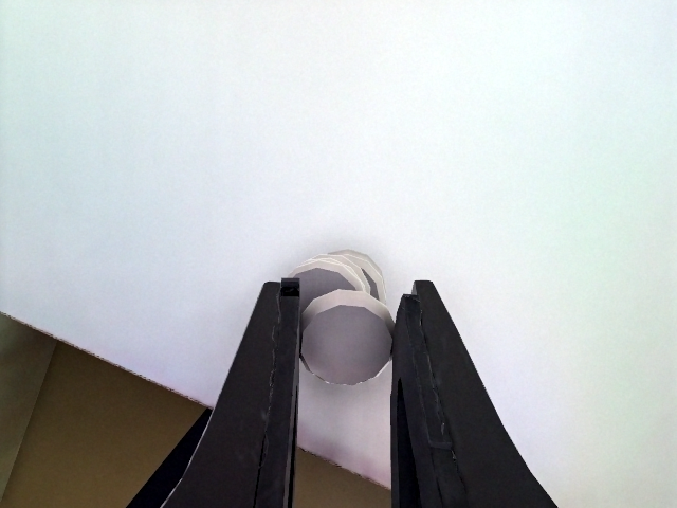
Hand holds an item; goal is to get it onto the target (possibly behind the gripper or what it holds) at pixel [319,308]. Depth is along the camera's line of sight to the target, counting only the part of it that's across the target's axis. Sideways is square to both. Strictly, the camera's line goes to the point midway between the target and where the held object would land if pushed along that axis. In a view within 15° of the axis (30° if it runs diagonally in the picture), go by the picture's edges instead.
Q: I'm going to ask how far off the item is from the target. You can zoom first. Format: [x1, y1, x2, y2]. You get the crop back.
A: [160, 180, 460, 480]
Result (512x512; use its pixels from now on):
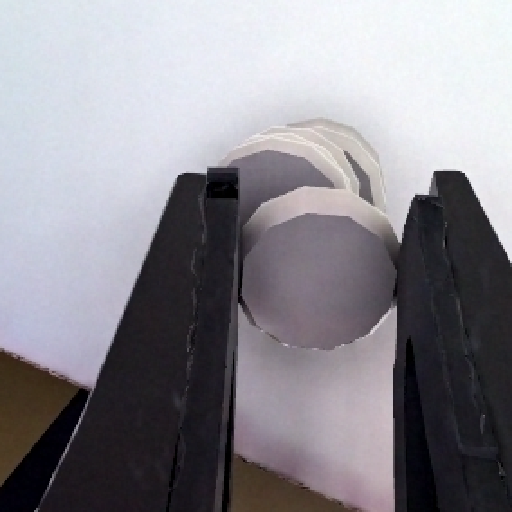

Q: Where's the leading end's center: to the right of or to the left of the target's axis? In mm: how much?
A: Right, 5.7 mm

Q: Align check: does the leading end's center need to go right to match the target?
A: No

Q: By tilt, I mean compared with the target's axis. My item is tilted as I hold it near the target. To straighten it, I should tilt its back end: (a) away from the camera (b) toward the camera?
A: b

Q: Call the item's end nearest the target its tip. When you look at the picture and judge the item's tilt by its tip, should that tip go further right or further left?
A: The tip should go further right.
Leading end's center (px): (317, 259)
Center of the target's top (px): (272, 219)
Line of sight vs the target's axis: 18°
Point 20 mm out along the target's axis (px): (234, 281)
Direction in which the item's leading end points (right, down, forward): [-0.02, -0.36, 0.93]
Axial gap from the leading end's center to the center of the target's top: 8.0 mm
